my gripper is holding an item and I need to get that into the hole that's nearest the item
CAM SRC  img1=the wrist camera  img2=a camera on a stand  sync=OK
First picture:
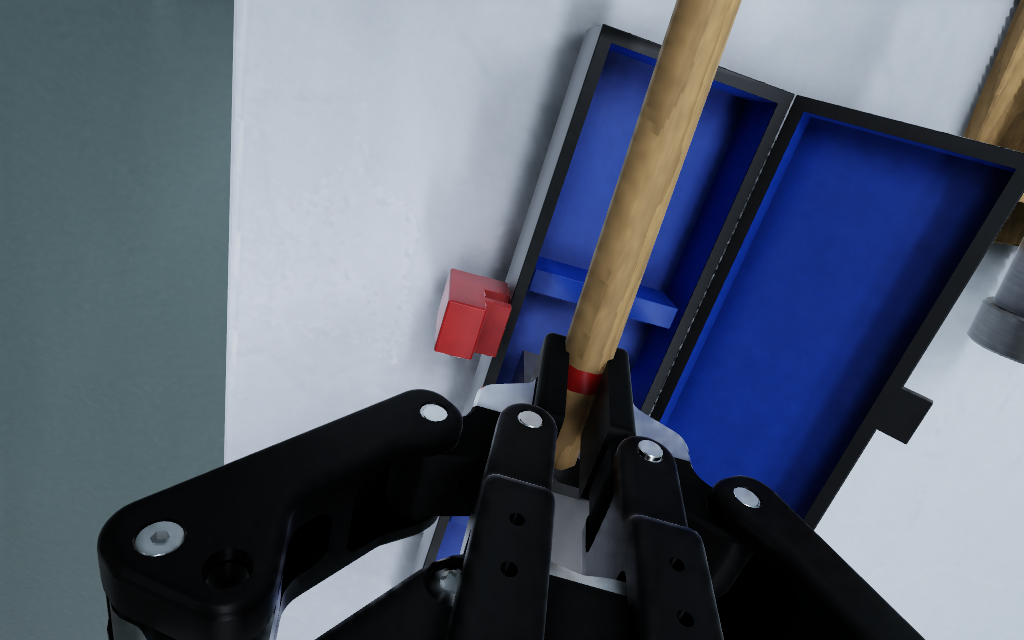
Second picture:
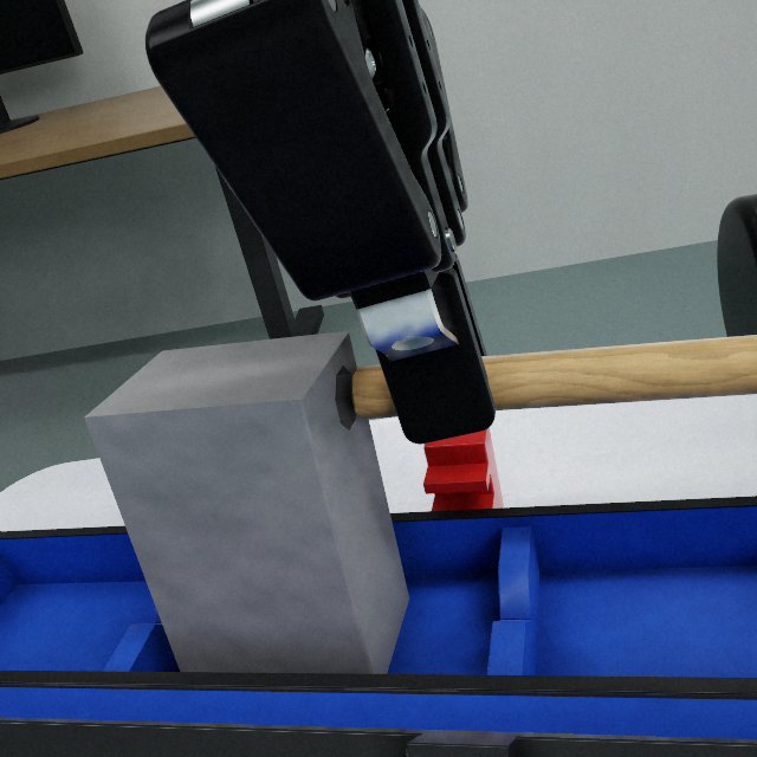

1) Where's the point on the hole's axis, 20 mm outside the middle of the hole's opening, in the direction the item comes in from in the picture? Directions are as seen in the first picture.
(594, 407)
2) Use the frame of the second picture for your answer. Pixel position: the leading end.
(357, 392)
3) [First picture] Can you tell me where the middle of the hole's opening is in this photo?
(567, 468)
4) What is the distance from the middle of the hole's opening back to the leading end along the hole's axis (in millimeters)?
1.2
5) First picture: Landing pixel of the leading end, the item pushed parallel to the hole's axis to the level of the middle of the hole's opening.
(550, 461)
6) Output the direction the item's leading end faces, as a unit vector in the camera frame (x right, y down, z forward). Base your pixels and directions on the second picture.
[-0.97, 0.07, 0.23]
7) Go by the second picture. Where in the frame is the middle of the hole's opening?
(346, 397)
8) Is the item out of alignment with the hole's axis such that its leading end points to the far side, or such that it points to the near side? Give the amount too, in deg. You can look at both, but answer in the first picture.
1° to the near side
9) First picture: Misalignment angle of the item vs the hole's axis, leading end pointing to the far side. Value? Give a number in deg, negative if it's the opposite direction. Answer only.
-1
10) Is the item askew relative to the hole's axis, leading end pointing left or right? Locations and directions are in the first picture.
Right
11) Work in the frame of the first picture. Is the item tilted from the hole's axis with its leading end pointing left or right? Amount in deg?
3° right
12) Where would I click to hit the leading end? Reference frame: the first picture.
(551, 457)
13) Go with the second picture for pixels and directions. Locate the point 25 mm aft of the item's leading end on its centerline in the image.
(458, 385)
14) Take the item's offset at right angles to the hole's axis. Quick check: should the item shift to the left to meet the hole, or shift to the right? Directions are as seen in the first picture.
It should shift to the right.
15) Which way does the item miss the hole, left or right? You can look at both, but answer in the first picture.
left
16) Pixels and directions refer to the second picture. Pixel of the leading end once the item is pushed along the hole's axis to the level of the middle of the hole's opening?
(352, 393)
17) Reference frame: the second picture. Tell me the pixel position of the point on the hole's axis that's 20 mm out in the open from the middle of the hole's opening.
(427, 391)
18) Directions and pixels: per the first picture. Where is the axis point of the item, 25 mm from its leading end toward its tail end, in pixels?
(579, 376)
